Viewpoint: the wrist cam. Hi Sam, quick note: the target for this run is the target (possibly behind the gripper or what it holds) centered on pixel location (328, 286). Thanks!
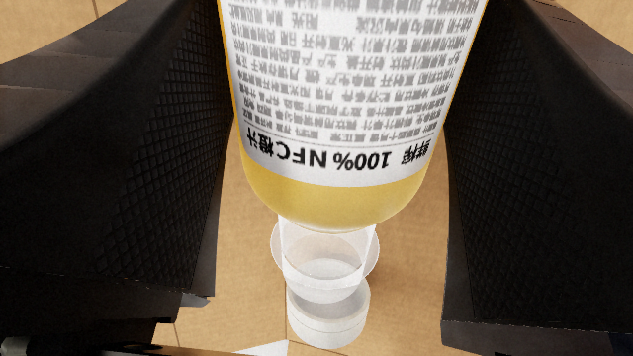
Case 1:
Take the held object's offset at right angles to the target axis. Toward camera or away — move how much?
5.9 mm away from the camera.

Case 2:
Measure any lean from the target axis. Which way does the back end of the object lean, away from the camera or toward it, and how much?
Toward the camera, 14 degrees.

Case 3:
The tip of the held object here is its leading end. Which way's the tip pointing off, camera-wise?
Away from the camera.

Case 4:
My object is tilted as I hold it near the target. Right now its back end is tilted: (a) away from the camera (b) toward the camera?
b

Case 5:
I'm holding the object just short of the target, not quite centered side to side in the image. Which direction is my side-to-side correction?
Rightward.

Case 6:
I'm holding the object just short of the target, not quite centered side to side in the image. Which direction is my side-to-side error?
Leftward.

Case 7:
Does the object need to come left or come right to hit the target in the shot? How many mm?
Right, 3.4 mm
